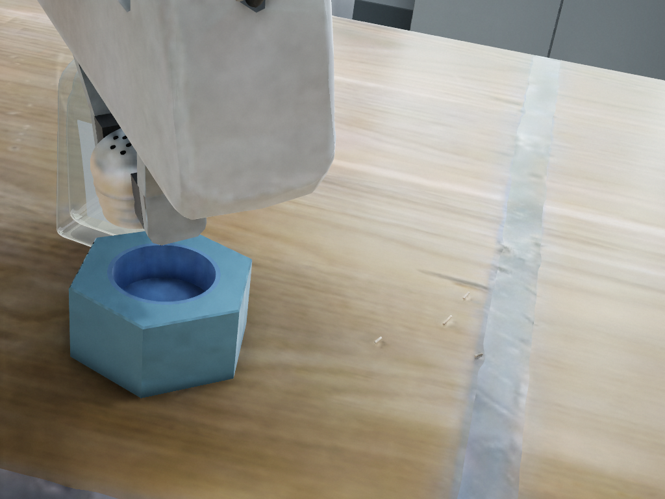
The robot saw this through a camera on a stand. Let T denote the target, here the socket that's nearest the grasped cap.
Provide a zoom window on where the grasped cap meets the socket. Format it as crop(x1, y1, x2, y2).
crop(20, 110, 270, 360)
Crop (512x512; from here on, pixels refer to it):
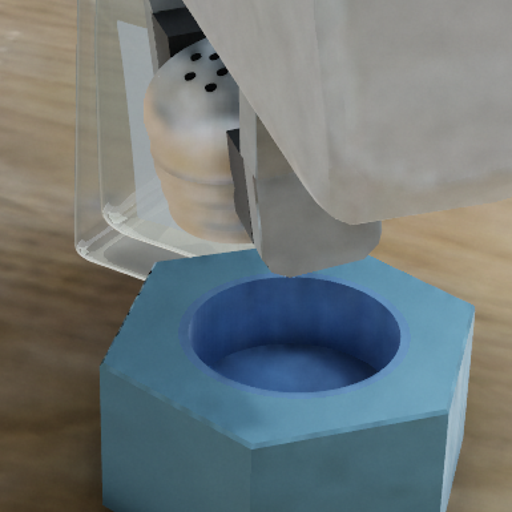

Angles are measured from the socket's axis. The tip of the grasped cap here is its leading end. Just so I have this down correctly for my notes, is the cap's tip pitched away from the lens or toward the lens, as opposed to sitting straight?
Away

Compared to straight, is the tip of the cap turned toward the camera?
No

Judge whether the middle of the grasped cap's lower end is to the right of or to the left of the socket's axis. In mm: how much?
5 mm left

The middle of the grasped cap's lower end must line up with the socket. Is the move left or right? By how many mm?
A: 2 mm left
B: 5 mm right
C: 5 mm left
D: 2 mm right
B

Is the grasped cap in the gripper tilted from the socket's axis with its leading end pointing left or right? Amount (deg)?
15° right

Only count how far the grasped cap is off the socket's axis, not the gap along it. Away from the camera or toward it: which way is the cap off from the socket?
away

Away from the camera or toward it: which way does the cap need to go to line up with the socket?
toward
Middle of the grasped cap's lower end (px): (271, 179)
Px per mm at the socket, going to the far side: 3.4
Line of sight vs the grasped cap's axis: 57°
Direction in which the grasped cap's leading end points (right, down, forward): [0.13, 0.77, 0.62]
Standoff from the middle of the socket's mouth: 25 mm
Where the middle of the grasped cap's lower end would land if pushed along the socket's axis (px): (267, 312)
